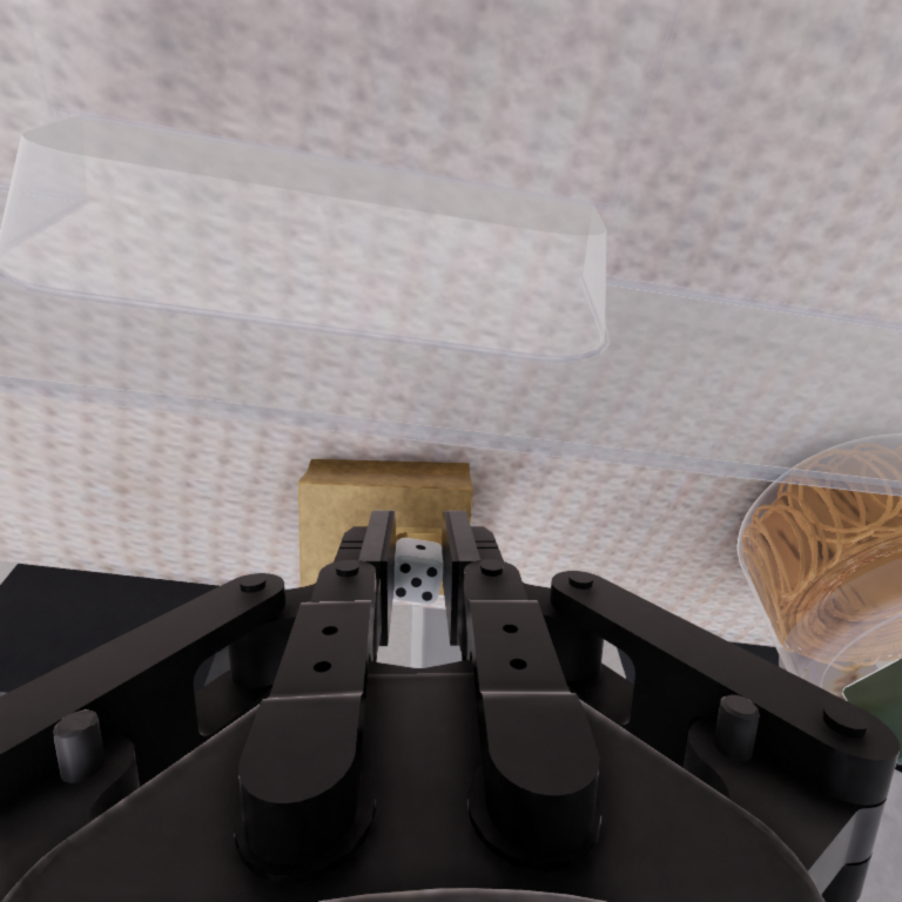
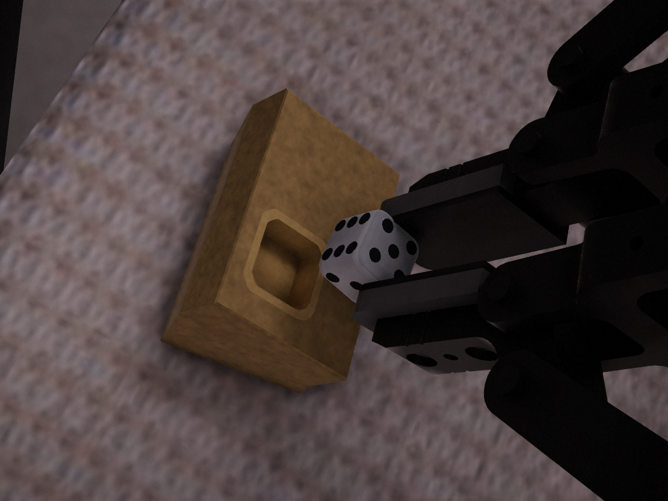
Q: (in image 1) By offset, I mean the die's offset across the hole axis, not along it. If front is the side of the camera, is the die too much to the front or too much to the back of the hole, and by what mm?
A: Too much to the front, 5 mm.

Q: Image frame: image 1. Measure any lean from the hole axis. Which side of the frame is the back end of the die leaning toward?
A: Right

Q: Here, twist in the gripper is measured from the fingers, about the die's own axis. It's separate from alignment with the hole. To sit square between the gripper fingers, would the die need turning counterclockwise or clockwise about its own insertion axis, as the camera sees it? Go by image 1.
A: Counterclockwise

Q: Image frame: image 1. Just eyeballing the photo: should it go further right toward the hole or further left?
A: It should go further right.

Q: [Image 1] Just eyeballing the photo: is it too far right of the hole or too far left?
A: It's too far left.

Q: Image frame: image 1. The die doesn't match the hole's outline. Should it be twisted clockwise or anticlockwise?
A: anticlockwise
